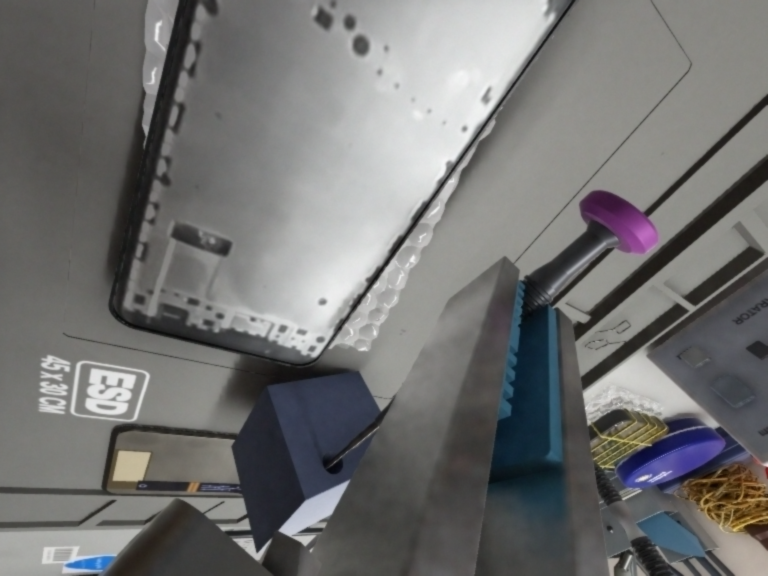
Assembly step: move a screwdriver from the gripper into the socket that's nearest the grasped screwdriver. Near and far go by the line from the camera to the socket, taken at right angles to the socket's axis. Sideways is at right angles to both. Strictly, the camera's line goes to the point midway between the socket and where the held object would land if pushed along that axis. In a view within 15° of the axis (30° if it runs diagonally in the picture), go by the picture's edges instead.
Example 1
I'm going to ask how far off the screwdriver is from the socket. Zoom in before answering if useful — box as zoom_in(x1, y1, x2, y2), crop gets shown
zoom_in(290, 420, 390, 520)
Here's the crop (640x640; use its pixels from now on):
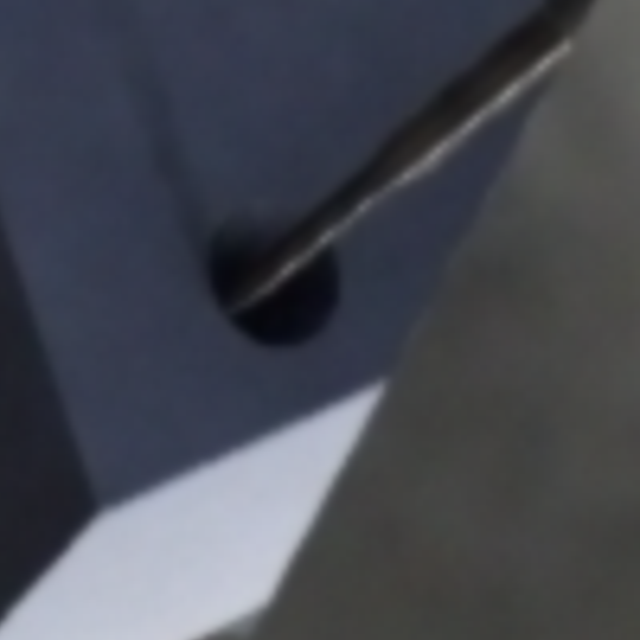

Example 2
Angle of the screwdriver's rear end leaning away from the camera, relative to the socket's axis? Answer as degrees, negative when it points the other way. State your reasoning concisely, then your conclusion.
Leading end at (225, 306)
30 mm back along its center line: (570, 15)
If it were straight, that would be at (476, 20)
The difference has a component of 81.1 px farther from the camera
At about 14.67 px/mm, that's 81.1 / 14.67 = 5.5 mm
Its rear end leans asin(5.5 / 30) = 11° that way, so its leading end points closer to the camera
Answer: 11

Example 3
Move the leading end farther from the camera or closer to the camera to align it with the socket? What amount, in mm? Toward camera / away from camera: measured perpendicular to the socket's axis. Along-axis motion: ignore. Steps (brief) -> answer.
Leading end at (225, 306), socket at (274, 271)
Gap along the axis ≈ 0.3 mm
Pushed straight in, it lands at (223, 308)
Its miss has a component of 63.9 px closer to the camera
Scale that way ≈ 15.87 px/mm
Offset = 63.9 / 15.87 = 4.0 mm
Answer: Farther, 4.0 mm
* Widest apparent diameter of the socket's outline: 153 px
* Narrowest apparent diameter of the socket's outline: 127 px
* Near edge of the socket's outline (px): (230, 322)
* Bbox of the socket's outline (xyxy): [208, 198, 339, 347]
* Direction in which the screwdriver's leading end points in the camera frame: [-0.66, 0.68, 0.30]
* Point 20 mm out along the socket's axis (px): (434, 91)
